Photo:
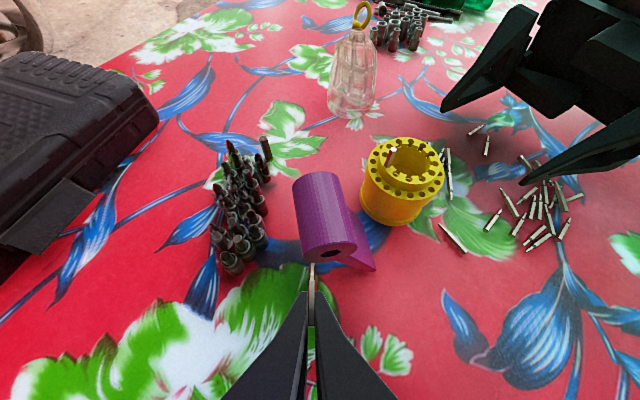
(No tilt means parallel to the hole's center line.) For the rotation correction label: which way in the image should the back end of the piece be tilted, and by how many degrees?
Right, 10°
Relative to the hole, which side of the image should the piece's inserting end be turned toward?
Left
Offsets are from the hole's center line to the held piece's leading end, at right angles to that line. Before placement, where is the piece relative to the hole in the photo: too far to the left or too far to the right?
It's too far to the left.
